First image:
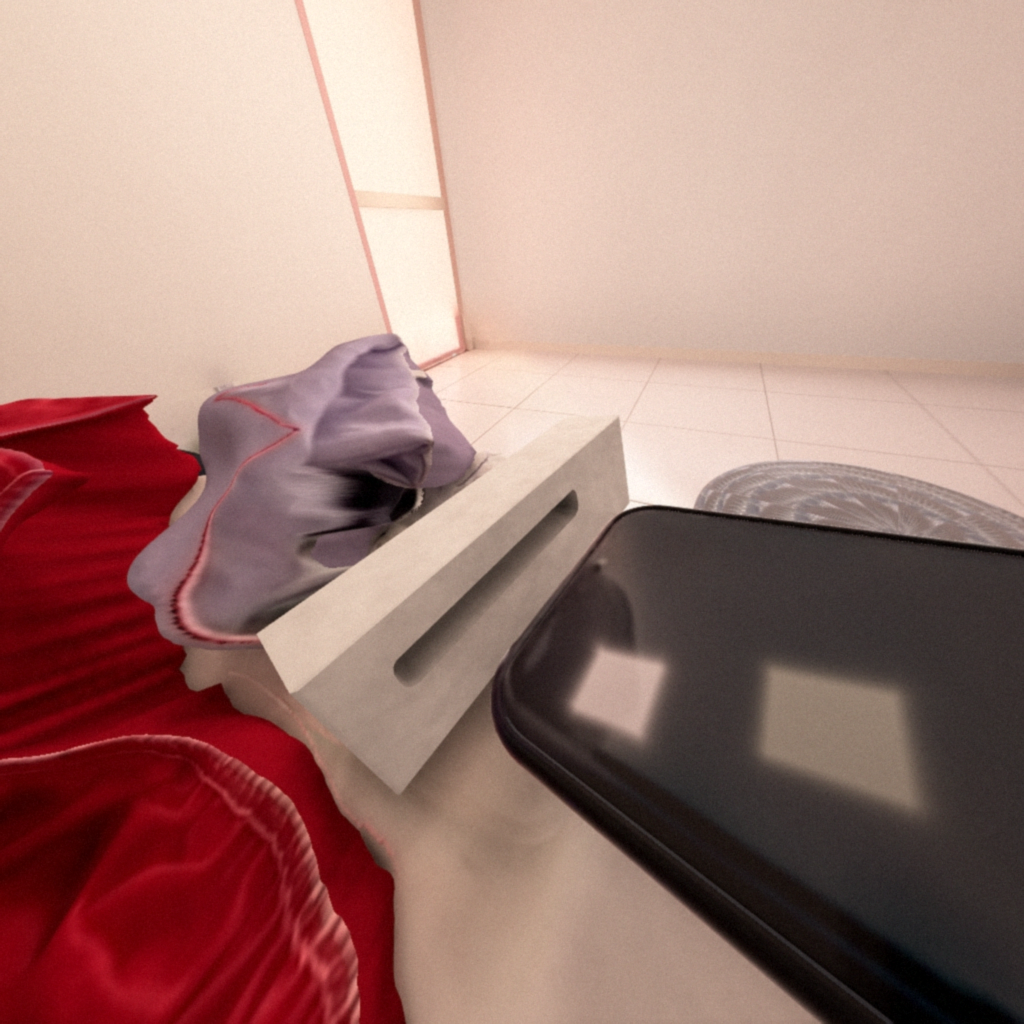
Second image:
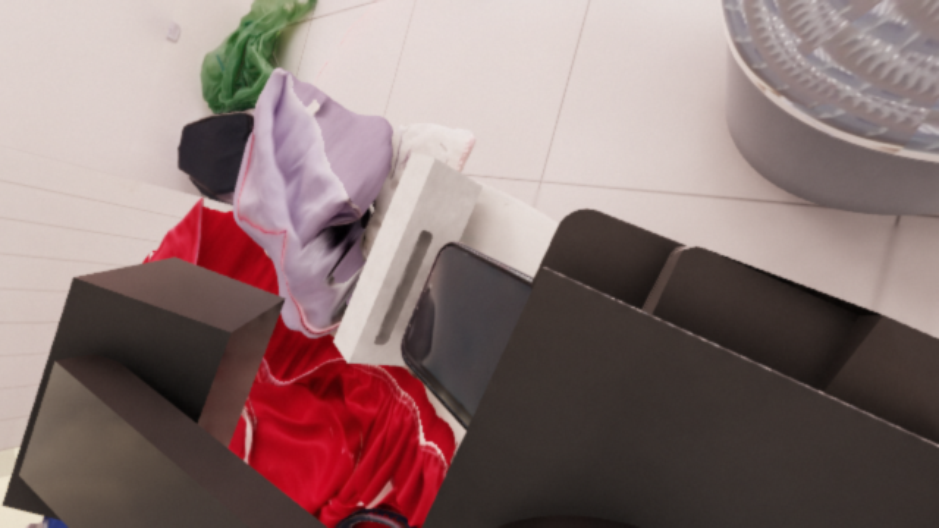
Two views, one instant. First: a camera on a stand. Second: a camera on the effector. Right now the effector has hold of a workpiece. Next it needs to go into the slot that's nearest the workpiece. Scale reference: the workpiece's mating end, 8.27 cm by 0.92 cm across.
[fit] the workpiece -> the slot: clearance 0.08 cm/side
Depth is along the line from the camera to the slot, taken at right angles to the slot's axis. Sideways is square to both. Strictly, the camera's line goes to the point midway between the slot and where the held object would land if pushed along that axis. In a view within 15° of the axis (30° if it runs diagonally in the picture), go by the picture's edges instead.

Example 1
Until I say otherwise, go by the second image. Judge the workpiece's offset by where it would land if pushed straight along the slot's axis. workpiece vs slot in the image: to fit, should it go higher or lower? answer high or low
low
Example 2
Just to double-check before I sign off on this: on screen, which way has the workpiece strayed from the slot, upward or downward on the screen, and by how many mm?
Upward, 4.5 mm
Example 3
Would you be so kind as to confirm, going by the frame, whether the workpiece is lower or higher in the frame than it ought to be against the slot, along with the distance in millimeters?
Higher, 4.5 mm
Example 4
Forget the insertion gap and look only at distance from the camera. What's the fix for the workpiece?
Move it toward the camera.
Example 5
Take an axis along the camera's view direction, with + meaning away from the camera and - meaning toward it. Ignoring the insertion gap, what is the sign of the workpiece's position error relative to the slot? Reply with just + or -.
+
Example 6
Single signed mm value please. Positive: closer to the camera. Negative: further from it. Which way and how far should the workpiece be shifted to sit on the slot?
2.2
